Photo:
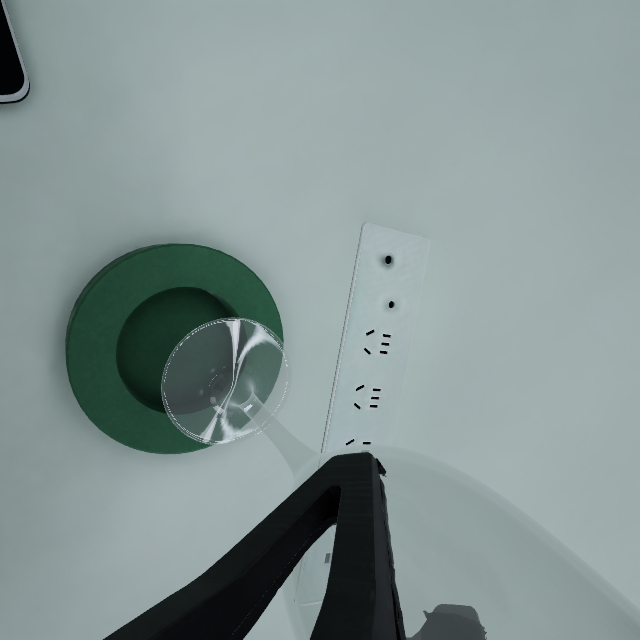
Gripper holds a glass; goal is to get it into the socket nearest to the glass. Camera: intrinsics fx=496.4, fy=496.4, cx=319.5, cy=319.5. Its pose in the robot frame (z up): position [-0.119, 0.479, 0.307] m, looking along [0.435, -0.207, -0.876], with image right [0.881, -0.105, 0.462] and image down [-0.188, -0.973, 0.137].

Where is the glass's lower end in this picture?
(229, 381)
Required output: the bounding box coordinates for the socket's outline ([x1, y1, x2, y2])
[116, 287, 247, 414]
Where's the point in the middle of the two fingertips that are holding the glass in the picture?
(409, 546)
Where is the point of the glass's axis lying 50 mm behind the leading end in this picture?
(260, 416)
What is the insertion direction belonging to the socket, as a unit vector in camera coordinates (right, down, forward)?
[-0.46, -0.14, 0.88]
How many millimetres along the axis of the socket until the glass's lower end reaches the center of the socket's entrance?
37.0 mm
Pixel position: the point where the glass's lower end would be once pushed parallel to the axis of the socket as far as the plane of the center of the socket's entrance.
(210, 366)
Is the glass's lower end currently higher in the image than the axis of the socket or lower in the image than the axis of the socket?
lower
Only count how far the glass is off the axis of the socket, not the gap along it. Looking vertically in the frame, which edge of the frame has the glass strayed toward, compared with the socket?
The bottom edge
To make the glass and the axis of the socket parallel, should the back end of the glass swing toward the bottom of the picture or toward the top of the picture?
up
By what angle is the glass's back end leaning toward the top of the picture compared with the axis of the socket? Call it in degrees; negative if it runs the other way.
-3
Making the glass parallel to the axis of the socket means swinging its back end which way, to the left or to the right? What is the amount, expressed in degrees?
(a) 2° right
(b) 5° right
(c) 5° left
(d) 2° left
a
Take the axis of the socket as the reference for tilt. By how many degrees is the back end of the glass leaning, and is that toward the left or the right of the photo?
2°, toward the left.
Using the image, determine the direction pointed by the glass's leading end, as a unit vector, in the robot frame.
[0.05, 0.04, -1.00]
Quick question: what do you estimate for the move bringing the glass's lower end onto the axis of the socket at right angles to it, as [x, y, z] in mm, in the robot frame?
[-12.3, 11.5, 0.0]
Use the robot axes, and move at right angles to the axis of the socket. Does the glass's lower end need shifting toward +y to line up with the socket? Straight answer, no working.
yes
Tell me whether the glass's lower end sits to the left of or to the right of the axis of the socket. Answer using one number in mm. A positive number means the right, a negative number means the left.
13.6
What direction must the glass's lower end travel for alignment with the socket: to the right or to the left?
left
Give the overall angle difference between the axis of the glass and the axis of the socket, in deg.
4°
